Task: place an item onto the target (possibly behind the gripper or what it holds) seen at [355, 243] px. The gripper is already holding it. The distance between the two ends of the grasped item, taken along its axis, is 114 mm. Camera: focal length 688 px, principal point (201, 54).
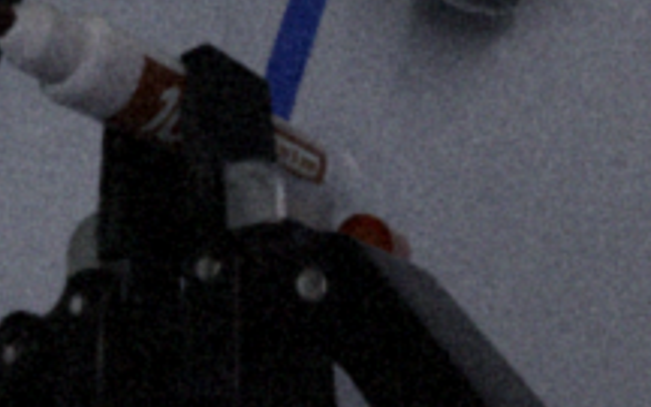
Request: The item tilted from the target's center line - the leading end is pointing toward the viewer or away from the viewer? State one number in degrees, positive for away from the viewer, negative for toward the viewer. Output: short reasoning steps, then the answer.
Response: If it were straight, the item would be seen about 26° from end-on
It's seen about 33° from end-on
Its tail end leans 33 - 26 = 7° away from the viewer, so its leading end points toward the viewer
Answer: -7
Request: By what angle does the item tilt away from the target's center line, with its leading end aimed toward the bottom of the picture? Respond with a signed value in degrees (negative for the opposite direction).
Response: 4
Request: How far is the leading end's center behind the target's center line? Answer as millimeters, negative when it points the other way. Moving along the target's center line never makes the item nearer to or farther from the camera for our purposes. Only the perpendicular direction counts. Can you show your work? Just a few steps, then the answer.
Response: Leading end at (331, 184), target at (355, 243)
Gap along the axis ≈ 28.2 mm
Pushed straight on, it lands at (371, 198)
Its miss has a component of 5.8 px toward the viewer
Scale that way ≈ 3.25 px/mm
Offset = 5.8 / 3.25 = 1.8 mm
Answer: -1.8
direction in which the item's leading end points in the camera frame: [0.63, 0.38, 0.68]
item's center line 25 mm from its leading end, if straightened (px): (286, 168)
